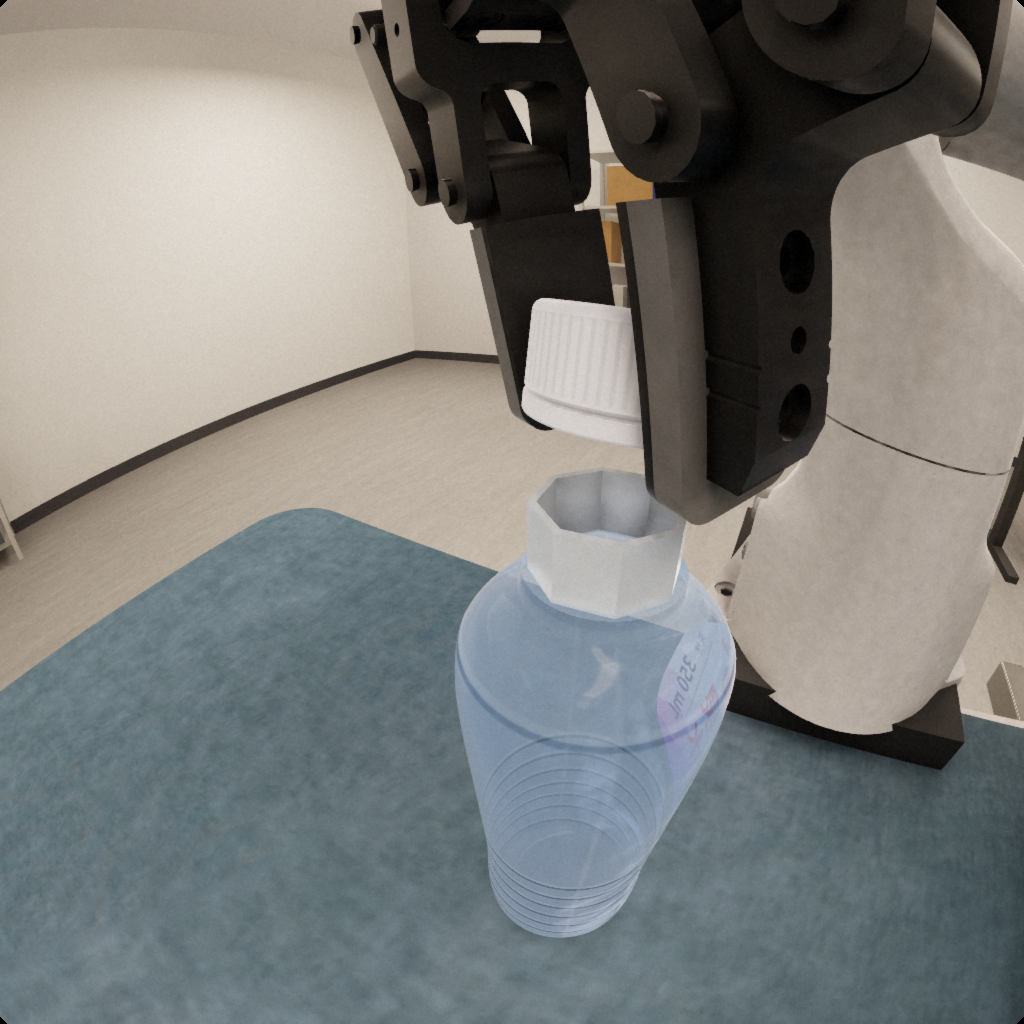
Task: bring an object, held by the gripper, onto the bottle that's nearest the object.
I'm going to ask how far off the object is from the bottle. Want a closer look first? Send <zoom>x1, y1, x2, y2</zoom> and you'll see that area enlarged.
<zoom>480, 310, 780, 610</zoom>
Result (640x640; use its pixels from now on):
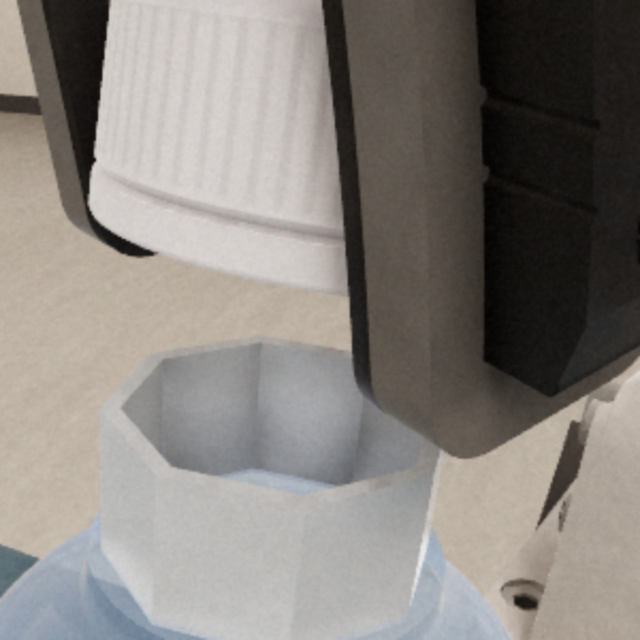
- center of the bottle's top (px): [279, 408]
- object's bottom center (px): [313, 231]
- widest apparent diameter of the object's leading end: 451 px
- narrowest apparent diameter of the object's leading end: 101 px
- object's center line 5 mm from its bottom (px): [323, 165]
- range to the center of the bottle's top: 8.2 cm
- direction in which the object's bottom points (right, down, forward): [-0.08, 0.90, 0.42]
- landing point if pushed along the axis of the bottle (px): [300, 399]
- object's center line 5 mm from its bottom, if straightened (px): [317, 165]
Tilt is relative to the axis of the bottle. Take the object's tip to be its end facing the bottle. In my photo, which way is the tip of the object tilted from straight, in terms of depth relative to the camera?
Toward the camera
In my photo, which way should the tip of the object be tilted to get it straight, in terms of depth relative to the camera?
Away from the camera
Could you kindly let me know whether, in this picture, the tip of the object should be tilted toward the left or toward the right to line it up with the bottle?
The tip should be tilted toward the right.
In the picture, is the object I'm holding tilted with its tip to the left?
Yes
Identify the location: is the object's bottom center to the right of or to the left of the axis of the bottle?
right
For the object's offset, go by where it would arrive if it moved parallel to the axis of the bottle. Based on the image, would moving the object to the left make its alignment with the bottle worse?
No
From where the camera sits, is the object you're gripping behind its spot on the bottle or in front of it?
Behind
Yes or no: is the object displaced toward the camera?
No
